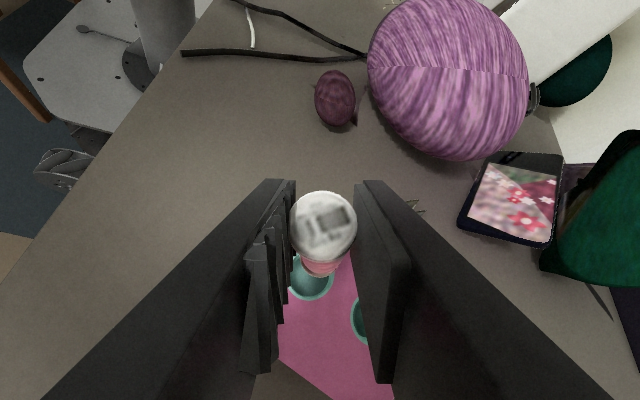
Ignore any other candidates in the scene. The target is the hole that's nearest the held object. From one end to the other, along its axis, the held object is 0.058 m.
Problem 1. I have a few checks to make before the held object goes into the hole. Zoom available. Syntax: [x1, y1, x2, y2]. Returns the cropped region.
[260, 210, 380, 330]
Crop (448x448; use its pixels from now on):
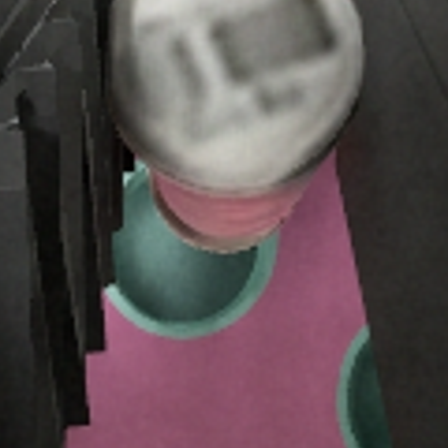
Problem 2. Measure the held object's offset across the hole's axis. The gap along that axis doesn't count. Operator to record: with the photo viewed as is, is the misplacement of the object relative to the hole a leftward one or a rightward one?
Rightward
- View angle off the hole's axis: 3 degrees
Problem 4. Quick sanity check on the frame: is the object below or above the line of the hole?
Above
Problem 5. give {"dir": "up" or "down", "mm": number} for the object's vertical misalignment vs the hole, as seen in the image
{"dir": "up", "mm": 8}
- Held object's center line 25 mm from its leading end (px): (229, 134)
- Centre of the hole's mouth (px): (186, 237)
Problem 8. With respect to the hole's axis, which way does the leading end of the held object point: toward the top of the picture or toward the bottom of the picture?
Down
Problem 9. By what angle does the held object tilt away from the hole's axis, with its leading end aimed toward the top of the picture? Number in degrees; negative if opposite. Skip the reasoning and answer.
-2
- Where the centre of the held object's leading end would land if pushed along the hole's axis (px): (223, 175)
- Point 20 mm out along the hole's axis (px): (190, 227)
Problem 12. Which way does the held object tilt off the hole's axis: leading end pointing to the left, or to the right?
Right
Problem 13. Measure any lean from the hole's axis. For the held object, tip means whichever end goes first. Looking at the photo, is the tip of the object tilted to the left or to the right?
To the right.
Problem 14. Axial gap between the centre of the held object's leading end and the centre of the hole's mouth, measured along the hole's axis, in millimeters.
Unclear when looking along the axis: probably 0 to 11 mm. A look from the side would help.
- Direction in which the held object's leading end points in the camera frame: [-0.01, 0.37, 0.93]
